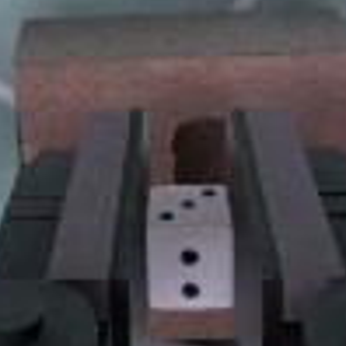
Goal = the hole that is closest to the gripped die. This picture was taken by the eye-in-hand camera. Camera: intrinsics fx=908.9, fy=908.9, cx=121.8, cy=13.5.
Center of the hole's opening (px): (232, 171)
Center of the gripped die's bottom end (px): (188, 220)
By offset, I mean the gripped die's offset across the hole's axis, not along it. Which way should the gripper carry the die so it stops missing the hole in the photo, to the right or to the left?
It should carry it to the right.
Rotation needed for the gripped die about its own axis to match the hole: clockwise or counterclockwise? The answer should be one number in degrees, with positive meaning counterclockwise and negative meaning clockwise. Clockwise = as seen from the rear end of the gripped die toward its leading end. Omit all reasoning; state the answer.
-1
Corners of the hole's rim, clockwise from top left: (172, 120), (291, 114), (289, 220), (174, 226)
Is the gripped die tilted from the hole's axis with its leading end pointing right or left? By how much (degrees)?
Right, 5°
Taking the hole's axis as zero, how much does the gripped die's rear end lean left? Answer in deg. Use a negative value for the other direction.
5
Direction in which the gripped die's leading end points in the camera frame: [0.05, -0.32, 0.94]
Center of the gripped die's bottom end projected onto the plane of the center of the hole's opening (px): (176, 153)
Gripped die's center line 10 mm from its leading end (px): (189, 266)
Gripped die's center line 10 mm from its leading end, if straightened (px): (196, 264)
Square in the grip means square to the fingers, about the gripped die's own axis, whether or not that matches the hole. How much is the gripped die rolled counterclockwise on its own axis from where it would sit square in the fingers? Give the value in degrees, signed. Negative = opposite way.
1
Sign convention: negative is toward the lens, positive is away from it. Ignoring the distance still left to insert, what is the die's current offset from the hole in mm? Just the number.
-5.0
